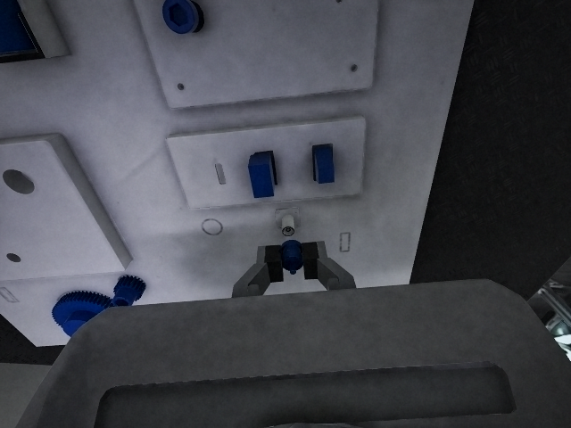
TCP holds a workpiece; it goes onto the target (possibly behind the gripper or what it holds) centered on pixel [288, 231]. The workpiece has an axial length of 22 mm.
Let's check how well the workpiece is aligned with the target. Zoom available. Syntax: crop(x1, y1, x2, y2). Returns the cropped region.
crop(250, 170, 350, 270)
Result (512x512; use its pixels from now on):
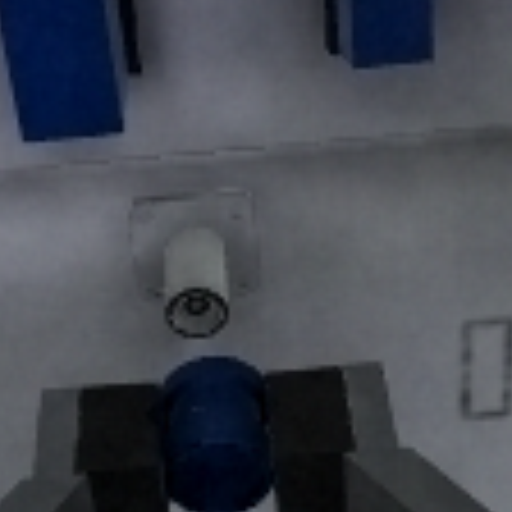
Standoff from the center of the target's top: 0.0115 m
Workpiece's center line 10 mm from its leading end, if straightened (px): (216, 450)
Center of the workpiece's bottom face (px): (214, 396)
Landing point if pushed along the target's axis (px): (211, 340)

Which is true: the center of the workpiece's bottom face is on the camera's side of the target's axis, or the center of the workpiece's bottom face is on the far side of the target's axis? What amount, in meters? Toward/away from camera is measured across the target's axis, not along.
0.0043 m to the far side

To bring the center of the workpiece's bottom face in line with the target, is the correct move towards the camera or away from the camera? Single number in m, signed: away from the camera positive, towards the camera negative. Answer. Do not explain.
-0.0043
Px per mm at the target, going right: 7.5
